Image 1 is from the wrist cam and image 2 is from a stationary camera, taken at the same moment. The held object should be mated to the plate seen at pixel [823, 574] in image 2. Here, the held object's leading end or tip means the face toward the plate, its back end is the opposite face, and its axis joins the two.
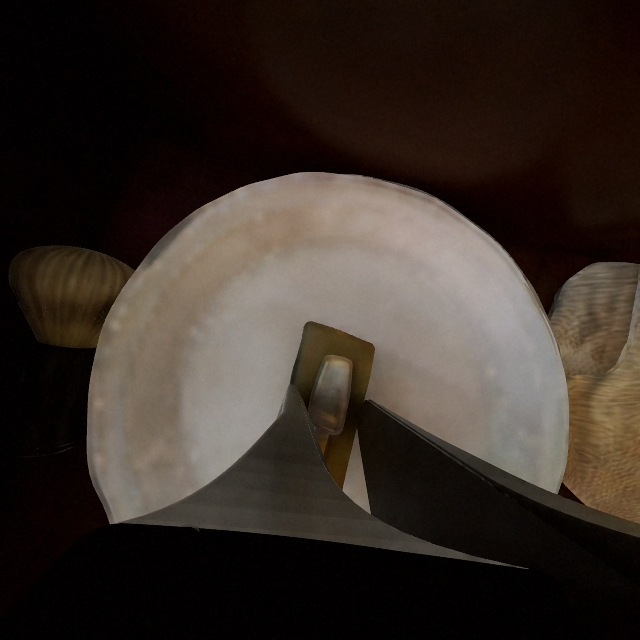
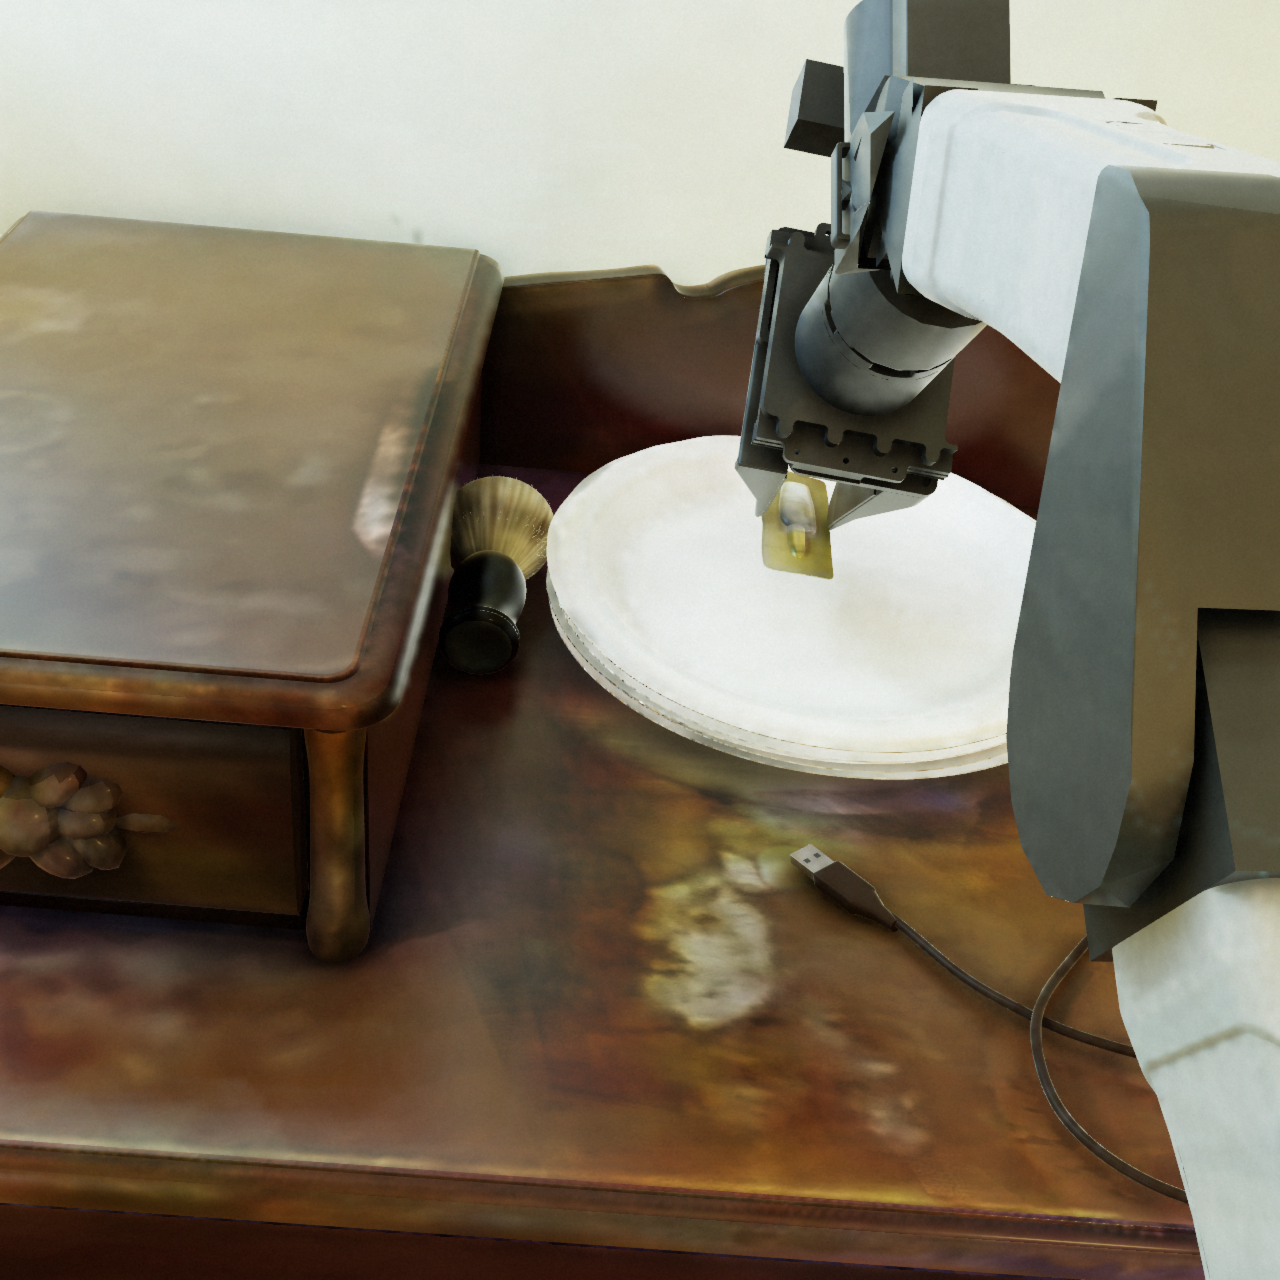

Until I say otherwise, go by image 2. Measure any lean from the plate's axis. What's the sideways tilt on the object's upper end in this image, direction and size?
Right, 8°

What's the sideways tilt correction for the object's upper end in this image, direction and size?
Left, 8°

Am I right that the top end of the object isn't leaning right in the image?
No

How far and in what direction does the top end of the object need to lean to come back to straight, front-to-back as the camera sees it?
7° away from the camera

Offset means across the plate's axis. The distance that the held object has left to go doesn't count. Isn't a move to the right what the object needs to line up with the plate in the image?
Yes
